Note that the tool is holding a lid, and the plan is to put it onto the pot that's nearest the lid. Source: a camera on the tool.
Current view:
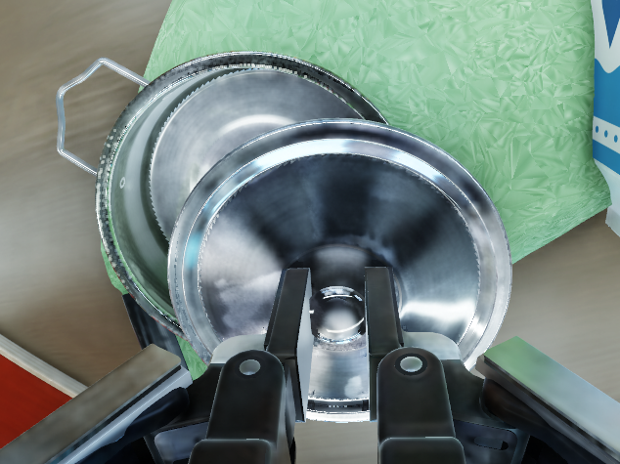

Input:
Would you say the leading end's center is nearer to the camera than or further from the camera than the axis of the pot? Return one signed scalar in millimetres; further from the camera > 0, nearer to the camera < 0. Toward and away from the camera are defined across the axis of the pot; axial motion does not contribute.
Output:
10
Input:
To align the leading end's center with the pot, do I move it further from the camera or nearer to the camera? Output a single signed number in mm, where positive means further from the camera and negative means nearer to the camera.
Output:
-10
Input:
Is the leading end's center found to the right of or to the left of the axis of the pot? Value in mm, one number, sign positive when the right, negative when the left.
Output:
30
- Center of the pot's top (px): (246, 226)
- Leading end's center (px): (338, 293)
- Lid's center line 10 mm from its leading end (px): (337, 313)
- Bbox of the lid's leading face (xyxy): [169, 117, 509, 417]
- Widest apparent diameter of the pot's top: 333 px
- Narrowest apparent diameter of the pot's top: 306 px
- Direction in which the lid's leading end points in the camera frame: [-0.02, -0.49, 0.87]
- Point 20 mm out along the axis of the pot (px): (230, 258)
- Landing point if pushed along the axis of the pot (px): (339, 282)
